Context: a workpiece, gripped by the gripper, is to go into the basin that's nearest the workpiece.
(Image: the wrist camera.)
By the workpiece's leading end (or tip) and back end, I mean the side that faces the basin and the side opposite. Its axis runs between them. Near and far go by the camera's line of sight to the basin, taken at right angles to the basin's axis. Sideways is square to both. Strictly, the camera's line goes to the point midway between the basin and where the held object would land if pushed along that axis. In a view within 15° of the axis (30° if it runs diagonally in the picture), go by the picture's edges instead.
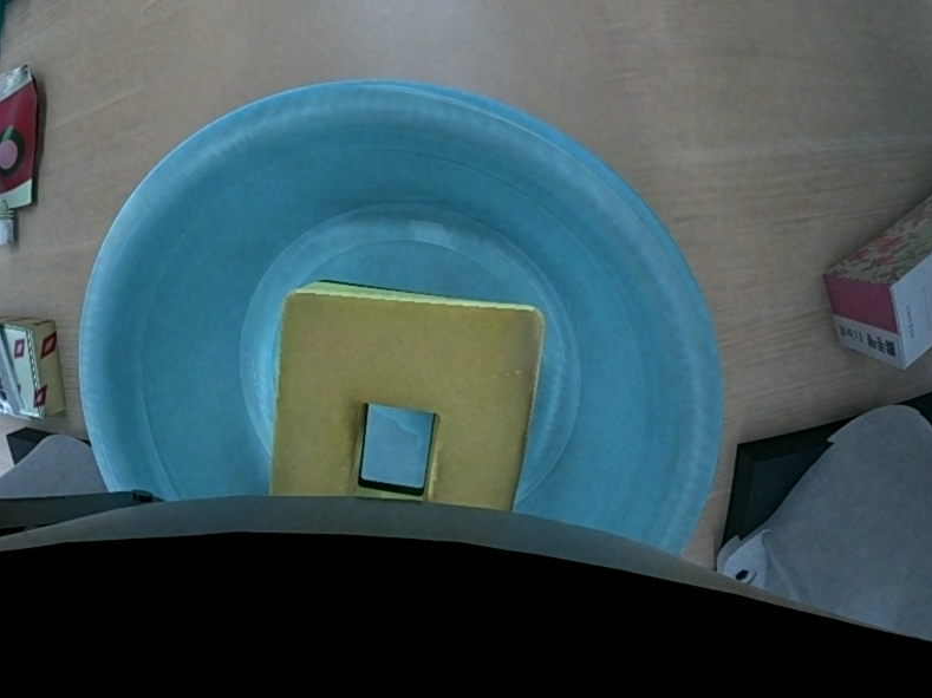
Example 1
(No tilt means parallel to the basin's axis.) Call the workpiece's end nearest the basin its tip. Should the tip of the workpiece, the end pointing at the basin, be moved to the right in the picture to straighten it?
Yes

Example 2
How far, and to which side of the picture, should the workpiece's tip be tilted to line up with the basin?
5° to the right

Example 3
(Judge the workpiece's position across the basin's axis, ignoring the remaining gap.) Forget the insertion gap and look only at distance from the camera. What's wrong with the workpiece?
Too close to the camera.

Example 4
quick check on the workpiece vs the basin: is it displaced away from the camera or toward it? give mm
toward the camera, 16 mm

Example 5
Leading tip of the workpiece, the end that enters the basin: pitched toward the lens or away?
Away

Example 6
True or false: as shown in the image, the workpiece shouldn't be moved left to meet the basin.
False

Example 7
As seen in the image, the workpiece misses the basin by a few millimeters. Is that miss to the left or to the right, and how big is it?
To the right, 12 mm

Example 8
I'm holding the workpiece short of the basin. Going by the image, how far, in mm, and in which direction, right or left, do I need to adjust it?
12 mm, left
